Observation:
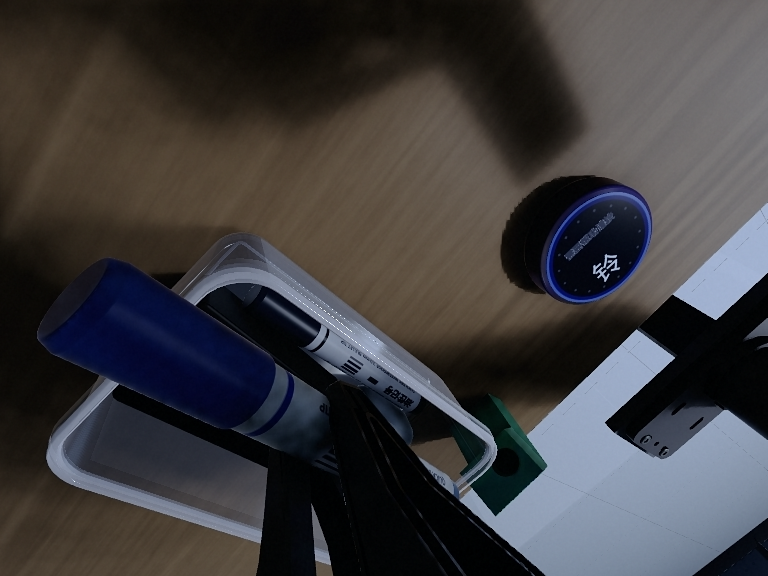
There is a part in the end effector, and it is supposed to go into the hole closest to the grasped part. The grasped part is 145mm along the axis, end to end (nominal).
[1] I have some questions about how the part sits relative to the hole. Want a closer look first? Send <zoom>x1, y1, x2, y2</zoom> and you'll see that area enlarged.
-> <zoom>420, 436, 560, 576</zoom>
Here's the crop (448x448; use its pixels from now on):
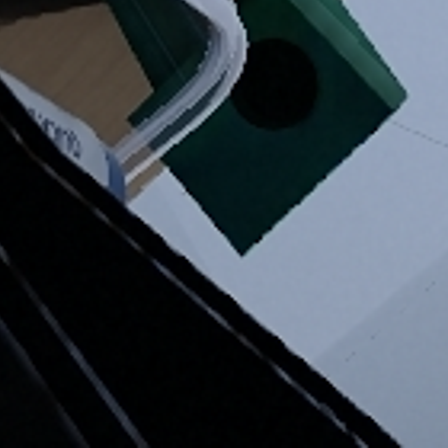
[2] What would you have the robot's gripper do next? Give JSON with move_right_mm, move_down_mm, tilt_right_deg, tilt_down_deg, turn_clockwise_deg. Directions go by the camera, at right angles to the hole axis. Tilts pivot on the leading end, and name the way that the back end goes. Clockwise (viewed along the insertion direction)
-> {"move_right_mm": 3.2, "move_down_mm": -1.3, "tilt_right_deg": 9, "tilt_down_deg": 21, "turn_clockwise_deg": 0}
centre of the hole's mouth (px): [272, 84]
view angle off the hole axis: 12 degrees
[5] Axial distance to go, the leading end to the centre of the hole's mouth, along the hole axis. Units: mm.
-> Can't tell exactly when looking along the axis: probably 110 to 141 mm. A side view would settle it.
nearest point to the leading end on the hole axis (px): [97, 191]
